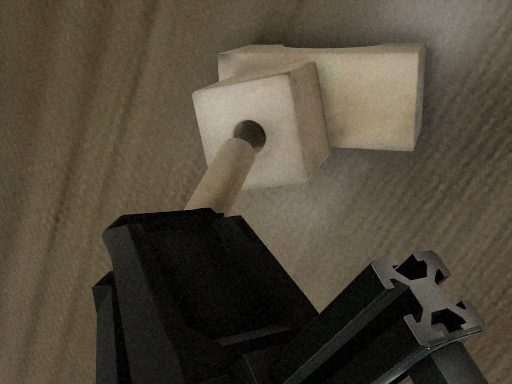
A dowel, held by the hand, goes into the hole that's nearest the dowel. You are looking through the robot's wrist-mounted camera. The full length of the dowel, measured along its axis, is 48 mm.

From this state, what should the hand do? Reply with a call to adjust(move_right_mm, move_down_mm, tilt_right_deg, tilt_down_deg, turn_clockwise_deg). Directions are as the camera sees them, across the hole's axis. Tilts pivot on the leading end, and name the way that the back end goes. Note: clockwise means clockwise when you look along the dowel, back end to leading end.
adjust(-1.1, -1.2, -5, -16, 0)
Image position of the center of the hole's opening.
[248, 137]
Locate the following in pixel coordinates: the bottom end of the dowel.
[238, 152]
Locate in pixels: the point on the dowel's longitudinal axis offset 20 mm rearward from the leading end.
[214, 198]
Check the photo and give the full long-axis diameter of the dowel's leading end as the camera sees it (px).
36 px
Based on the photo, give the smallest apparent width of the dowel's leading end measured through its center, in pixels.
29 px
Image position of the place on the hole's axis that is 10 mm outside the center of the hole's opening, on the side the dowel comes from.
[235, 146]
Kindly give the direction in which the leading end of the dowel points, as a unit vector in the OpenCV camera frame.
[0.25, -0.59, 0.77]
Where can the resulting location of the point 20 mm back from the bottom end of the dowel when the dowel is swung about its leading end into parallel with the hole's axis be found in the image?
[205, 176]
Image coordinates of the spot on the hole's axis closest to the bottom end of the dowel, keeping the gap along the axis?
[234, 147]
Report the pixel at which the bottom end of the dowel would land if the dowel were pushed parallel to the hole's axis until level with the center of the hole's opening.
[252, 142]
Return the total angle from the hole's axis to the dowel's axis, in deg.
17°
